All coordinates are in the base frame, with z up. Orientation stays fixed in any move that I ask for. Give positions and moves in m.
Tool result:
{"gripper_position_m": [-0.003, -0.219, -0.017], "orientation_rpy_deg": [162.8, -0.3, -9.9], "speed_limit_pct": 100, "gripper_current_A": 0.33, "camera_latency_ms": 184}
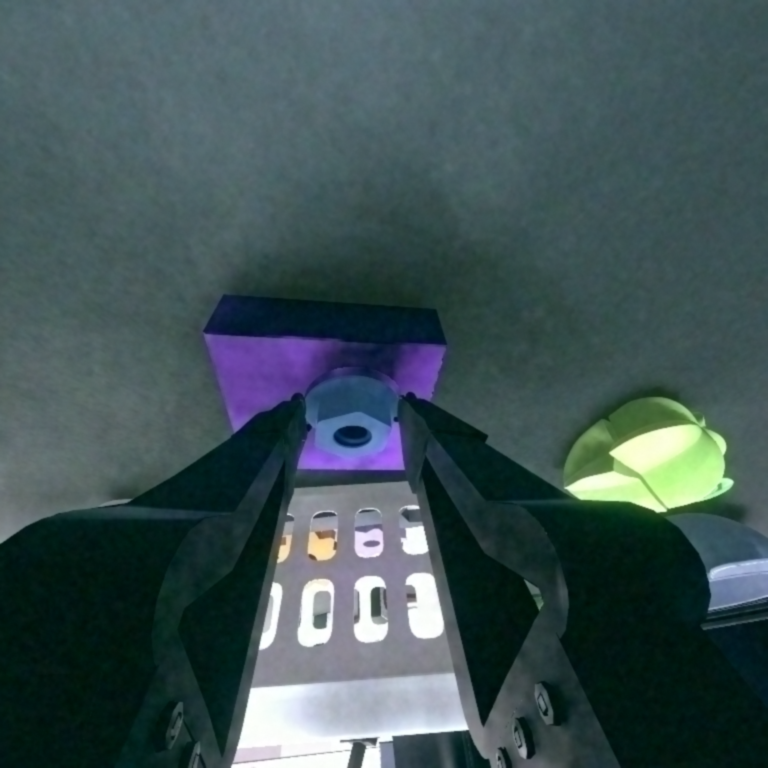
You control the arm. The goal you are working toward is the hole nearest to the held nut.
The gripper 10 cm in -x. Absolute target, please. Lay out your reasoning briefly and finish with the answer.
Now at [-0.003, -0.219, -0.017]
Move by [-0.100, 0.000, 0.000]
x: -0.003 - 0.100 = -0.103
y: -0.219 + 0.000 = -0.219
z: -0.017 + 0.000 = -0.017
So: [-0.103, -0.219, -0.017]
